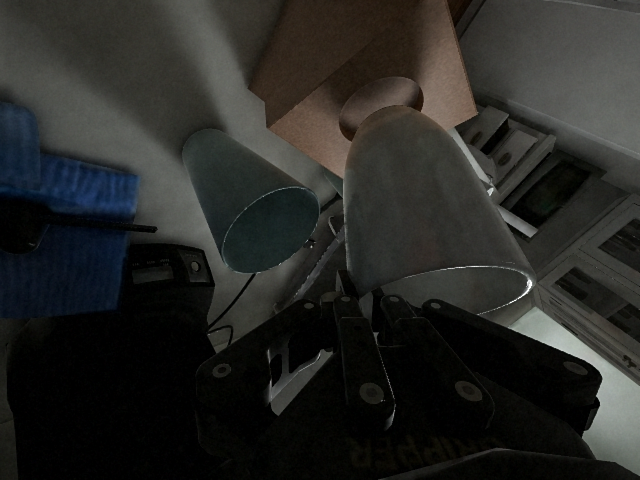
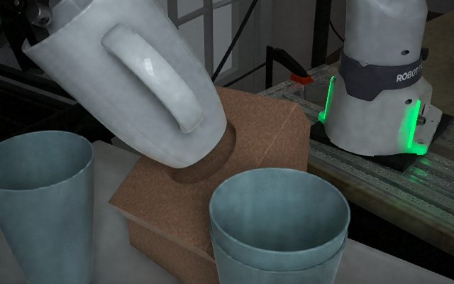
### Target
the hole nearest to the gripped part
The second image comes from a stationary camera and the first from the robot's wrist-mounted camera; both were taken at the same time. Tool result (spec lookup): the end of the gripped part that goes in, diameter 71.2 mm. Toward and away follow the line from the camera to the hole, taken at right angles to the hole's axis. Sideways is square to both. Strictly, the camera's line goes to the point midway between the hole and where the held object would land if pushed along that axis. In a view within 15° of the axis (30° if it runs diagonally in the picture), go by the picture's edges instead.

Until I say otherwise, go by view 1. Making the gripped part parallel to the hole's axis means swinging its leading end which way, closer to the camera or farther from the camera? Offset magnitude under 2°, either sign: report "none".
closer

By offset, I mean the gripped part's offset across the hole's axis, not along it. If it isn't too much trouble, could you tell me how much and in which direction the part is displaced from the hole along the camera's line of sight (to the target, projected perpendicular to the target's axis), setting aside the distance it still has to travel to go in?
10.9 mm away from the camera

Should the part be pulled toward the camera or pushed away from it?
pulled
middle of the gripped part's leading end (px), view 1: [388, 139]
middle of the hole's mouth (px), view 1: [380, 115]
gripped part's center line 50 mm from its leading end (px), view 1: [400, 180]
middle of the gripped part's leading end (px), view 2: [197, 140]
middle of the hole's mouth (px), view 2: [199, 148]
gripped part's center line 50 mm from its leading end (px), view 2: [159, 99]
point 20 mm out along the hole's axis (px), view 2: [187, 135]
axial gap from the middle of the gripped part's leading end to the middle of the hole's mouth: 17.5 mm
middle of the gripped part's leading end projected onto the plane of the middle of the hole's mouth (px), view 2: [207, 152]
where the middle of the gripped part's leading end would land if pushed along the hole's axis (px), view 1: [384, 123]

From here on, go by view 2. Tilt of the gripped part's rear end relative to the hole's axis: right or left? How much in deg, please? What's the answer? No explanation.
left, 1°
